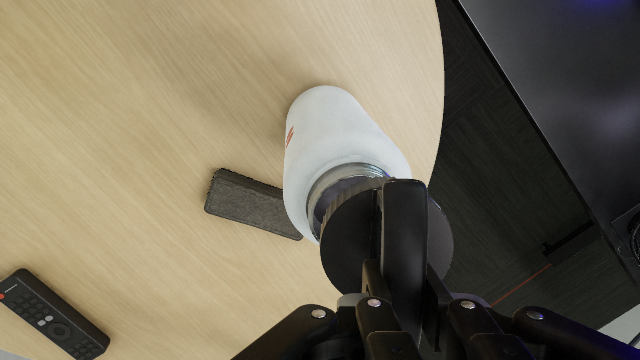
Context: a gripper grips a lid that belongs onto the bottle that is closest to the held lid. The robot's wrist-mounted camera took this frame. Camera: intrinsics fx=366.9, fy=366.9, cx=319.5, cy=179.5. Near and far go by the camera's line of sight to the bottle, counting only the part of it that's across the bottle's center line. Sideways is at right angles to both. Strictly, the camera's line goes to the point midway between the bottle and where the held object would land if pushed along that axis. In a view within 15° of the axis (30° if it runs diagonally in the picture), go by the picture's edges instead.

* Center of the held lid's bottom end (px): (380, 233)
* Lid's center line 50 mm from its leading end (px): (396, 281)
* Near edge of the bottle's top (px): (341, 177)
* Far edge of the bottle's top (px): (372, 255)
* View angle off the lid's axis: 25°
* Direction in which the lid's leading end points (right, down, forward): [0.02, -0.27, 0.96]
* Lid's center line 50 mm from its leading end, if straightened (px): (406, 292)
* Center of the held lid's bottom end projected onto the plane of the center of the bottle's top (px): (374, 219)
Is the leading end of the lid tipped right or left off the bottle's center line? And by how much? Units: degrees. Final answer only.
Right, 2°
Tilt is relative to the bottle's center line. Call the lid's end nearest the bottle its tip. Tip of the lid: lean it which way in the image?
Left
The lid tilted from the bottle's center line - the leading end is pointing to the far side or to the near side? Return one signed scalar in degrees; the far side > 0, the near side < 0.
8
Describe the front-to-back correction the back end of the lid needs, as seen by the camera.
Leaning away from the camera
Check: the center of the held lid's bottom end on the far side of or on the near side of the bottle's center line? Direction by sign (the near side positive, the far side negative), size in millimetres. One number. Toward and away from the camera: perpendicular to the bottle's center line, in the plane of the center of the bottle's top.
-4.8
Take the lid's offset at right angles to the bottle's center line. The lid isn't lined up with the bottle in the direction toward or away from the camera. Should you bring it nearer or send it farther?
Nearer
